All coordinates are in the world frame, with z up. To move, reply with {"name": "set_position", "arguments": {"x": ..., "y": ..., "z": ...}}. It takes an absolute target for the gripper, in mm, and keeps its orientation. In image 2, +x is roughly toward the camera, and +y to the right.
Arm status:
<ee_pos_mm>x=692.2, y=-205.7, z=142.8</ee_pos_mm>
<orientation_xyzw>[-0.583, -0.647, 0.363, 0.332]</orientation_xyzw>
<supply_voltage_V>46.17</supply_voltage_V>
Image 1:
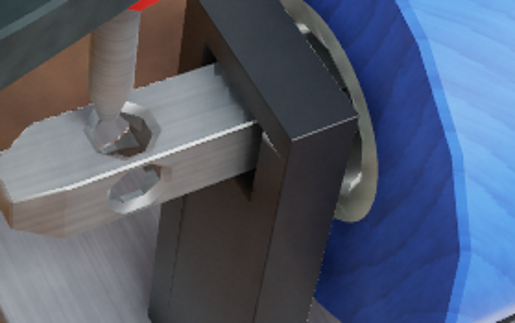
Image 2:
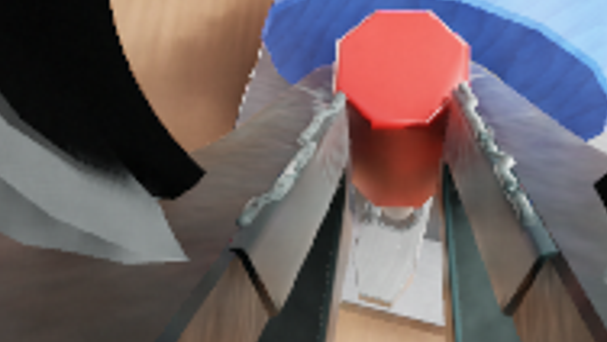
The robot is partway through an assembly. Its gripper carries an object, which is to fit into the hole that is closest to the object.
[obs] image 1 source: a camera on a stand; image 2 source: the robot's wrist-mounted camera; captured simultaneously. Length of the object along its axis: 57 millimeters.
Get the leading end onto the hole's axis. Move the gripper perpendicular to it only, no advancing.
{"name": "set_position", "arguments": {"x": 689.5, "y": -205.9, "z": 142.8}}
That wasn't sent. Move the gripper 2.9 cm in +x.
{"name": "set_position", "arguments": {"x": 721.2, "y": -205.7, "z": 142.8}}
